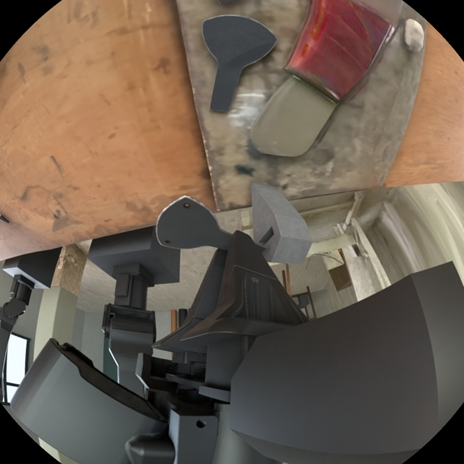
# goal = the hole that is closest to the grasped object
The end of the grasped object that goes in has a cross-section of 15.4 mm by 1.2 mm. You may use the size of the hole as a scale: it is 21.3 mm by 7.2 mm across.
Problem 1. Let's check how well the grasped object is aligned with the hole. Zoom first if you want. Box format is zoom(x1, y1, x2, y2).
zoom(150, 200, 290, 340)
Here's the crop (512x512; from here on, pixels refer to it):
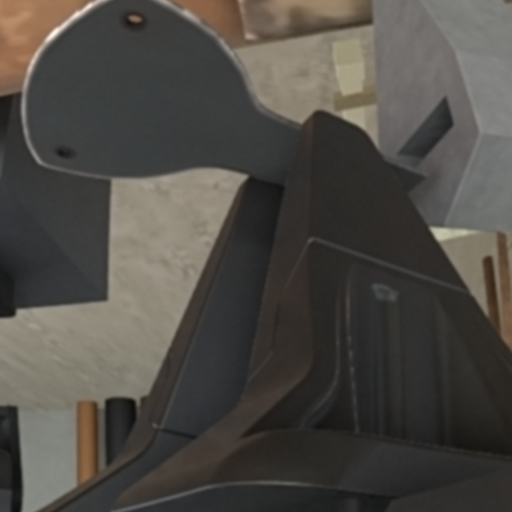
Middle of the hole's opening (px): [423, 140]
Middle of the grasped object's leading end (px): [406, 192]
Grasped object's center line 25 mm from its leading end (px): [293, 157]
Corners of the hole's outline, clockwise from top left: [445, 94], [454, 124], [401, 182], [395, 154]
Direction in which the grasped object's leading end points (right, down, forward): [0.87, 0.30, 0.40]
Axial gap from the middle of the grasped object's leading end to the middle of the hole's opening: 5.0 mm
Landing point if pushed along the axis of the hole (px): [428, 195]
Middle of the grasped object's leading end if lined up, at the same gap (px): [402, 137]
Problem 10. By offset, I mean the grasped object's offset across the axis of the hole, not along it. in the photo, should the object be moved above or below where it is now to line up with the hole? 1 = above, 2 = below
1
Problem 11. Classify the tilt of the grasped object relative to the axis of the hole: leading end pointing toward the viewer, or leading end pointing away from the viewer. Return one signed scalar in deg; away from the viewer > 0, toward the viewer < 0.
4
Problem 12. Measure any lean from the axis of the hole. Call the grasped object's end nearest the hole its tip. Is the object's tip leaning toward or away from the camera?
It's leaning away from the camera.
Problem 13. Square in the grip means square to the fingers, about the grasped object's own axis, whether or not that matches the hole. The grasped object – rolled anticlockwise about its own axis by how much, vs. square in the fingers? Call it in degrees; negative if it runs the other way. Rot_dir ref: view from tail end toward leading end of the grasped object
0
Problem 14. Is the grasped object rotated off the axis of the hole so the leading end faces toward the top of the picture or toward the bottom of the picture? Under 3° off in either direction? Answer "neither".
Down
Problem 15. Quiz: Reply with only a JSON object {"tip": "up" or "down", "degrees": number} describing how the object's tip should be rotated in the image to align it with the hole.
{"tip": "up", "degrees": 9}
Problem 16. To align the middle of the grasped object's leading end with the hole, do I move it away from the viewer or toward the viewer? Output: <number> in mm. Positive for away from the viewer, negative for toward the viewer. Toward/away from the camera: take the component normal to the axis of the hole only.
4.5
